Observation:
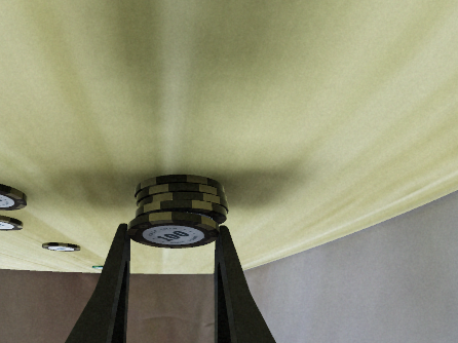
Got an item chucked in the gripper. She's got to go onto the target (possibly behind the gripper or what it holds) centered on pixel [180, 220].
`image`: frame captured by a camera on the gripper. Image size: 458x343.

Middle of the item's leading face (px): x=173, y=229
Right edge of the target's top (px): x=226, y=220
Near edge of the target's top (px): x=181, y=207
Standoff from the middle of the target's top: 3.7 mm
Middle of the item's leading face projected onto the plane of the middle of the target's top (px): x=173, y=220
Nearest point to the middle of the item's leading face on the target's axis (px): x=181, y=228

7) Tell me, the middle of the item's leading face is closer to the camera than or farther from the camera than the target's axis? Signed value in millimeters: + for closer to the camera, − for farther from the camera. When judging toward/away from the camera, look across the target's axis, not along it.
-0.3

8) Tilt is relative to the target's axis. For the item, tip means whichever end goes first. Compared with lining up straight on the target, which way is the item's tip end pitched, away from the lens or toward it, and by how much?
Away from the lens, 7°

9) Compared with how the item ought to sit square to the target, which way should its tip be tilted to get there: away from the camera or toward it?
Toward it
